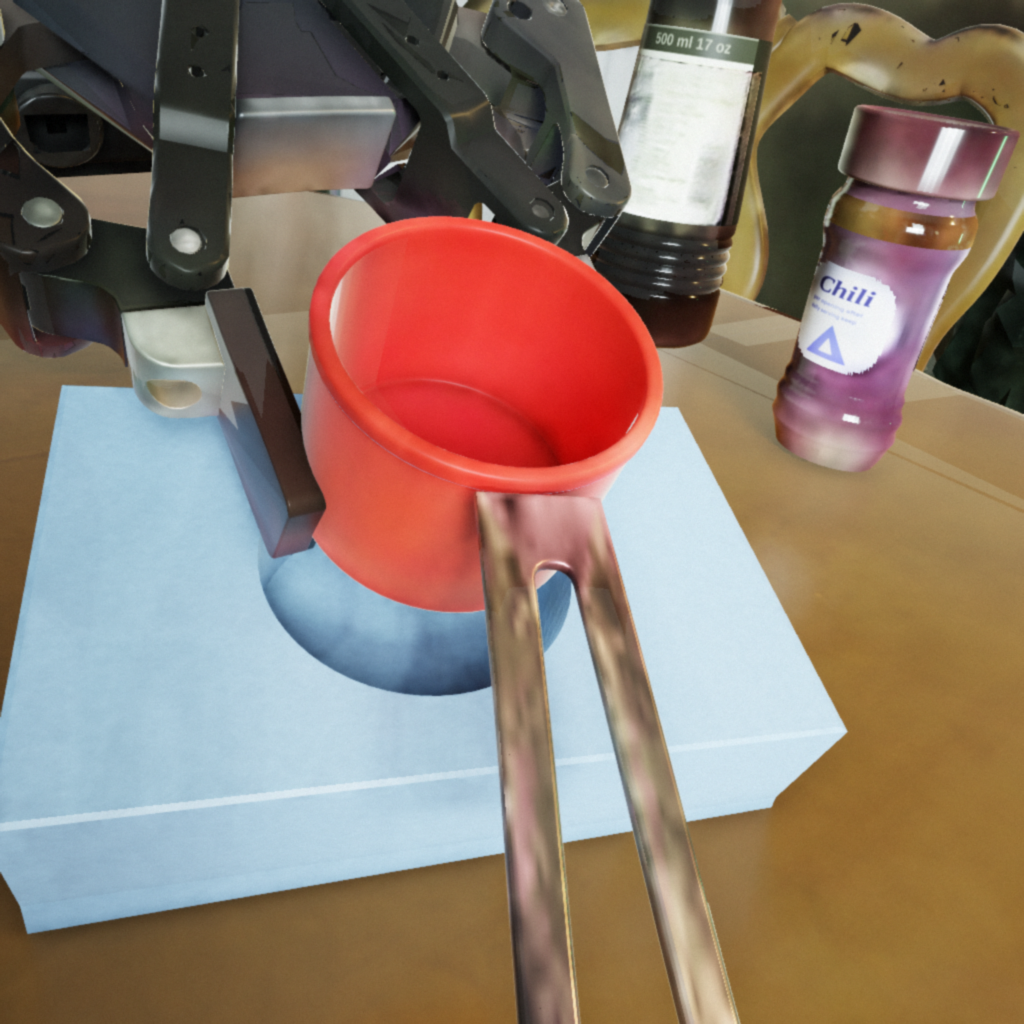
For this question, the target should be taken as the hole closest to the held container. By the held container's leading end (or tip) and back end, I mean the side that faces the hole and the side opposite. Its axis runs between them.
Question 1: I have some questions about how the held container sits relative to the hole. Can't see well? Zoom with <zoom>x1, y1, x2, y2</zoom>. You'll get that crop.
<zoom>100, 190, 690, 780</zoom>
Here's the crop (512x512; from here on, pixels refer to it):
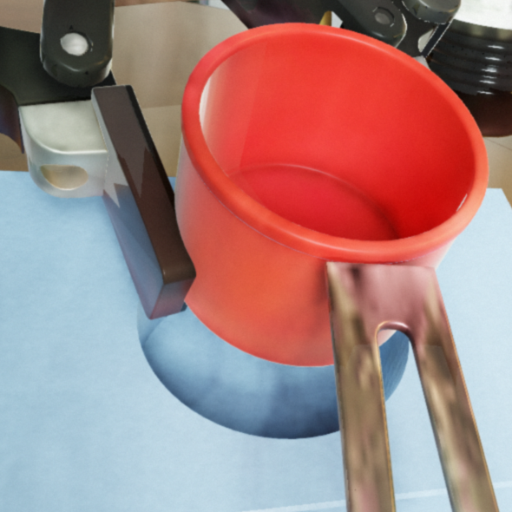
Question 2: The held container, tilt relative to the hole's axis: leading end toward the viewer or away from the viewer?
Away
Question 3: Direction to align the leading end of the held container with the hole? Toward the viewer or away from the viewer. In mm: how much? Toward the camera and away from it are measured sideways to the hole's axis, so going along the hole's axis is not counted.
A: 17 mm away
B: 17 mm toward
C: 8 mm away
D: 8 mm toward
D
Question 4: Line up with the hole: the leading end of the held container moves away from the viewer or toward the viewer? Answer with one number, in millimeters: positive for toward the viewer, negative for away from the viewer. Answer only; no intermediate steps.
8
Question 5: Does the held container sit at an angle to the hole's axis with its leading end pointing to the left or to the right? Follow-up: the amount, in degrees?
Left, 4°
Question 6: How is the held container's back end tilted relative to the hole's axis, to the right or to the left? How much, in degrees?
Right, 4°
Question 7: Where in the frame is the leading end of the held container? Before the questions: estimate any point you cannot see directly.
(295, 257)
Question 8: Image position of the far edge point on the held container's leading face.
(318, 171)
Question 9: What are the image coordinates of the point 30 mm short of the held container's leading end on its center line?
(334, 152)
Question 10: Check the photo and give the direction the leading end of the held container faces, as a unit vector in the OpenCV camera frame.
[-0.28, 0.55, 0.78]
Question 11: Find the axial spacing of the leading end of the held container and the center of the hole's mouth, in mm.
10 mm
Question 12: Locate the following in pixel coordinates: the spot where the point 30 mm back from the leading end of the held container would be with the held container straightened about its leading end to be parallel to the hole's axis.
(327, 134)
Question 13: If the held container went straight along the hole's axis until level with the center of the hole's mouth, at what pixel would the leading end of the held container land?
(287, 290)
